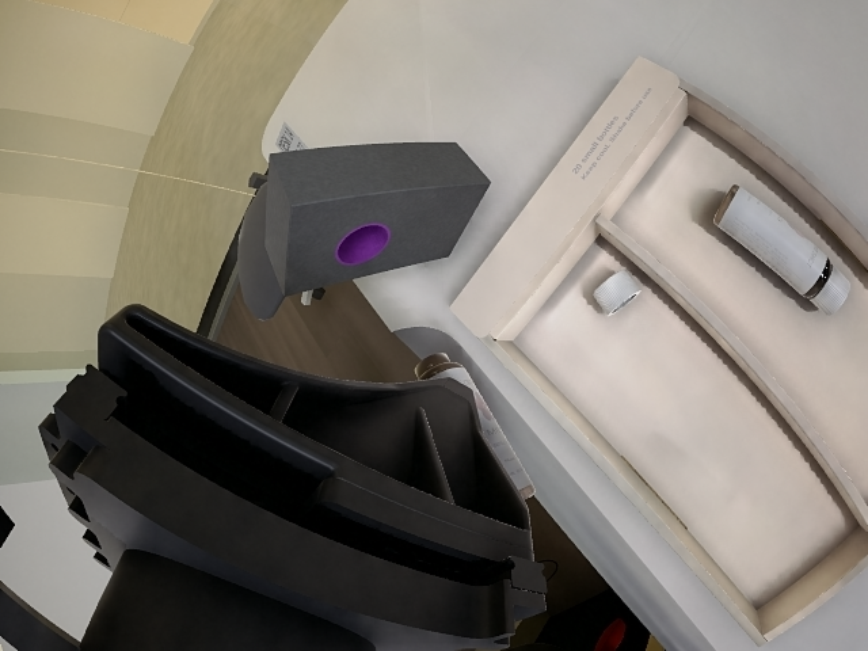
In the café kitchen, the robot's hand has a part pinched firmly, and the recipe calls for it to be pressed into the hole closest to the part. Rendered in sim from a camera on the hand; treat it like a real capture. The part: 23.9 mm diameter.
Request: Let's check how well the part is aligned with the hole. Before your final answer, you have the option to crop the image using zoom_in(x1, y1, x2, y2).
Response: zoom_in(260, 160, 520, 420)
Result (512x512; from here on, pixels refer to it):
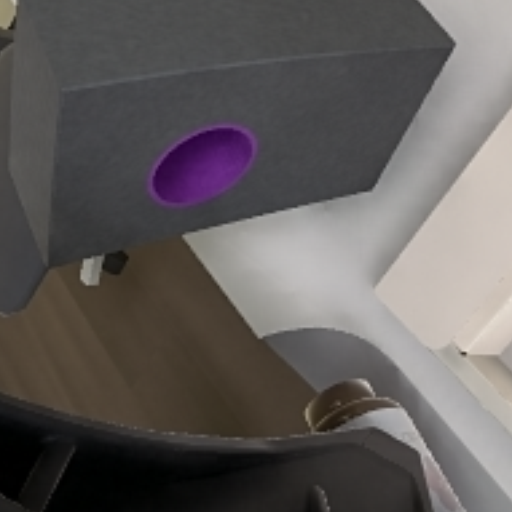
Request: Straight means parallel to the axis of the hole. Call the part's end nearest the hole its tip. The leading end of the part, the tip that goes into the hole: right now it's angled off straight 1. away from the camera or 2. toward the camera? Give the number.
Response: 1
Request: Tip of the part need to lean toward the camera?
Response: Yes
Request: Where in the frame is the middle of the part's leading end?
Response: x=337, y=401
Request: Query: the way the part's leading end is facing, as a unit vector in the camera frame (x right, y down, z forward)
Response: [-0.43, -0.74, 0.51]
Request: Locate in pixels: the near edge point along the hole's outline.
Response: x=187, y=139
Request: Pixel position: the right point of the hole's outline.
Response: x=250, y=140
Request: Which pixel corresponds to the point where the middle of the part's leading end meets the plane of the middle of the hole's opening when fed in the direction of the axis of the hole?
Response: x=203, y=166
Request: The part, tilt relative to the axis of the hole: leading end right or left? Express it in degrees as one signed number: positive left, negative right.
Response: -1
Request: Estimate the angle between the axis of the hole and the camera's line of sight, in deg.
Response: 56 deg
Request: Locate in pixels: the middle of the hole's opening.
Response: x=203, y=167
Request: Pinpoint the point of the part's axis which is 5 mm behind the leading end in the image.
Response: x=347, y=419
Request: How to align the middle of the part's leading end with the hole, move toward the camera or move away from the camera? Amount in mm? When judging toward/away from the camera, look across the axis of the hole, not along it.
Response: 0.0 mm
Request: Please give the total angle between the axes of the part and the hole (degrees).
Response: 12 deg
